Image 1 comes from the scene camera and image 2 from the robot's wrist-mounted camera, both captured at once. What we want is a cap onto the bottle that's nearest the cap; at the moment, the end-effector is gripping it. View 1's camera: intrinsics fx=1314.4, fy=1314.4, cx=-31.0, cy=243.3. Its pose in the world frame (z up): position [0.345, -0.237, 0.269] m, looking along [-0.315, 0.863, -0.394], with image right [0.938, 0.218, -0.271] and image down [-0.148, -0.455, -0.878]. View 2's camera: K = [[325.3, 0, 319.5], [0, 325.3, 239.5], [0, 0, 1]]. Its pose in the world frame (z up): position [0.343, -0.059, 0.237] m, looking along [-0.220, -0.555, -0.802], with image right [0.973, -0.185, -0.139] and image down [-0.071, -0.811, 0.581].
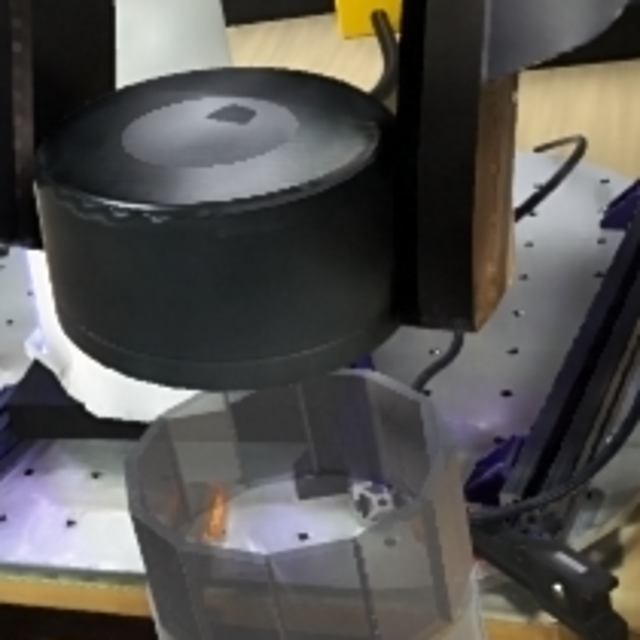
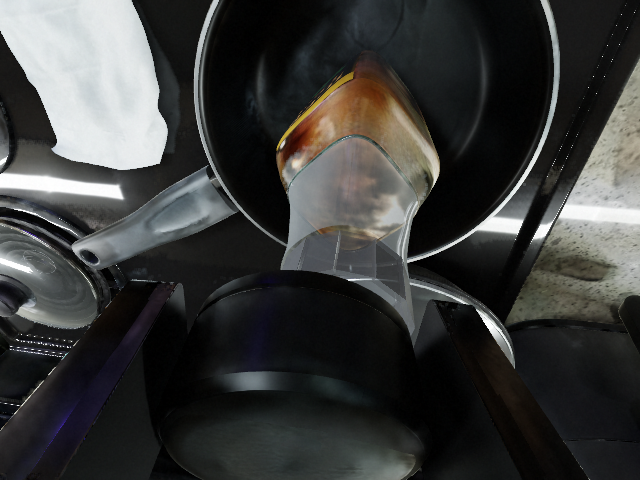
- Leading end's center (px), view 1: (228, 293)
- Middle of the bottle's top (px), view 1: (281, 453)
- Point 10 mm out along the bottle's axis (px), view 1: (264, 374)
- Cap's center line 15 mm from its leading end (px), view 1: (216, 169)
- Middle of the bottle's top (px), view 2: (339, 324)
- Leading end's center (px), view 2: (305, 342)
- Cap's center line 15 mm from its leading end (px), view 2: (298, 426)
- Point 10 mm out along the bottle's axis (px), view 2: (335, 361)
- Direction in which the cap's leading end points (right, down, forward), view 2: [0.03, -0.58, 0.81]
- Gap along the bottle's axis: 14 mm
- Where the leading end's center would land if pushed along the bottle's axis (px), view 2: (316, 291)
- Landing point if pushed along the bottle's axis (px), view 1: (251, 397)
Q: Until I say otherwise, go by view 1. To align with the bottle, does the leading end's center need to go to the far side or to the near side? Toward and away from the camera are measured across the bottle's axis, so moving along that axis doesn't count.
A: Near side
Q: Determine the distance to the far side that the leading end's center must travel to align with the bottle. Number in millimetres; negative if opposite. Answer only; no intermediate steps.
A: -12
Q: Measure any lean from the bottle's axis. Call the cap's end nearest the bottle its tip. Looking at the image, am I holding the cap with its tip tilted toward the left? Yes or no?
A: Yes
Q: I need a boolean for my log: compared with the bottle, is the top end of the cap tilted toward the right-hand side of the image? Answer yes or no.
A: yes
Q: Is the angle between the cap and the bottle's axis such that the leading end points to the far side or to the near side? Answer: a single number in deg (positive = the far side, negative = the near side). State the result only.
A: 1.8
